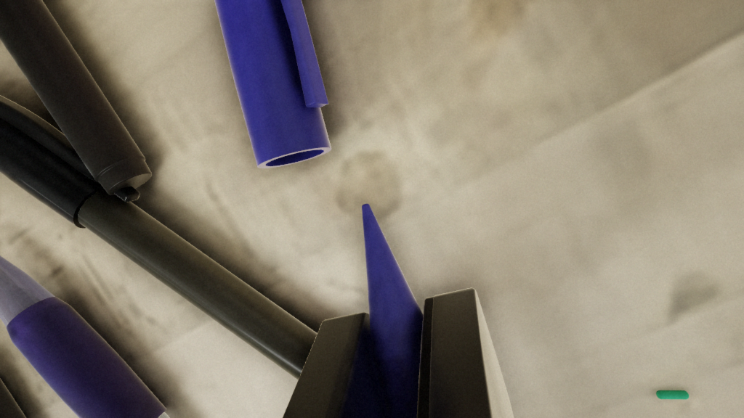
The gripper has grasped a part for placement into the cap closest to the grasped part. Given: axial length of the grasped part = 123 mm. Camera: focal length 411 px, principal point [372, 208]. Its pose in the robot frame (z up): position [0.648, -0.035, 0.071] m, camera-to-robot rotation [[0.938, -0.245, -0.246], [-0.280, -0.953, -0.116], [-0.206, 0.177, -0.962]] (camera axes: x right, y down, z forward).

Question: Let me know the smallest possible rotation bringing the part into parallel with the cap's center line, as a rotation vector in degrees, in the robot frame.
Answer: [6, 0, -2]

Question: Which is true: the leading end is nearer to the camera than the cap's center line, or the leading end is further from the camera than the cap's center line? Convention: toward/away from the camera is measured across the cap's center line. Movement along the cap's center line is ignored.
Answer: Nearer

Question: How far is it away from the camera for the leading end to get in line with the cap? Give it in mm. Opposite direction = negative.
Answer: +8.1

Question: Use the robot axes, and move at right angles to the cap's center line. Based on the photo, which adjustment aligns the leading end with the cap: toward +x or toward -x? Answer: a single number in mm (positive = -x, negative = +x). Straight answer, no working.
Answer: +10.4

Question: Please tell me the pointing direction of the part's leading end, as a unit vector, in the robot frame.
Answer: [-0.03, 0.98, -0.20]

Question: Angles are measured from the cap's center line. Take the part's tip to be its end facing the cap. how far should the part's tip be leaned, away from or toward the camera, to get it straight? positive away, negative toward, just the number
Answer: -6°

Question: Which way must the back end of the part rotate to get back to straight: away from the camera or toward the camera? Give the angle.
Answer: Away from the camera, 6°

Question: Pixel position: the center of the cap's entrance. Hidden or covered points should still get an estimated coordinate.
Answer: [295, 158]

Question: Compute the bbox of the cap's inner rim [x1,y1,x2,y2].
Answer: [265, 149, 324, 166]

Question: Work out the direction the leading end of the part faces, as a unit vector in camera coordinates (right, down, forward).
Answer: [-0.26, -0.96, 0.08]

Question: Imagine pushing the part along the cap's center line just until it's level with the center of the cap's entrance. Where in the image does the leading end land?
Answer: [346, 136]

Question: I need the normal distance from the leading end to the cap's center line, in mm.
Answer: 11.5
